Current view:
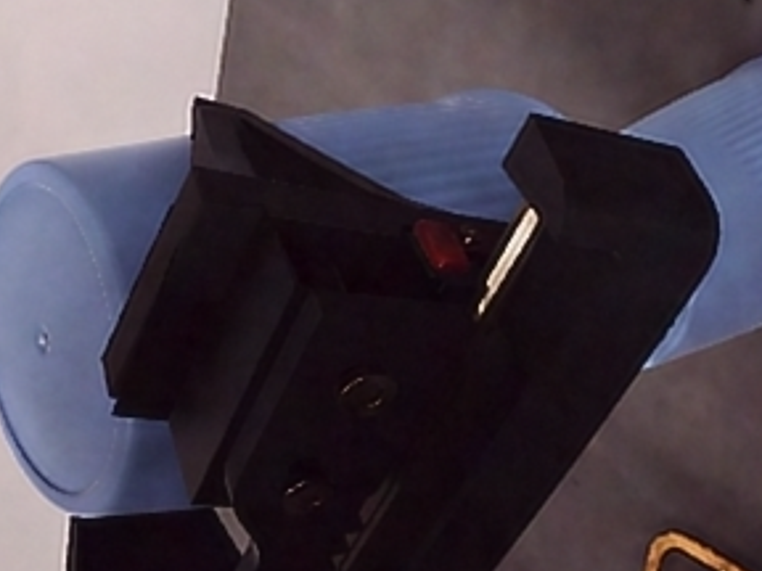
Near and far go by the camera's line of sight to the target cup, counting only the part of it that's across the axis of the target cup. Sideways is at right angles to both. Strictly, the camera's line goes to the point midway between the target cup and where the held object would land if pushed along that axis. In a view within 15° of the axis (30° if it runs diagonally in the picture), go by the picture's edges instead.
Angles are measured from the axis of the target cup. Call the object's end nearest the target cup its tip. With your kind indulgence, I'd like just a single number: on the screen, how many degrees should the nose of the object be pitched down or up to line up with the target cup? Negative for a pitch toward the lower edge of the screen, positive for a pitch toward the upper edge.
+7°
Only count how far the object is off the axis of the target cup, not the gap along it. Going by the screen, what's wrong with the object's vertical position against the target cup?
It's high
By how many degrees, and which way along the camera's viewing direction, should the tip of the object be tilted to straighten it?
7° toward the camera
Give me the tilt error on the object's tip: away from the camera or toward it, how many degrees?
Away from the camera, 7°
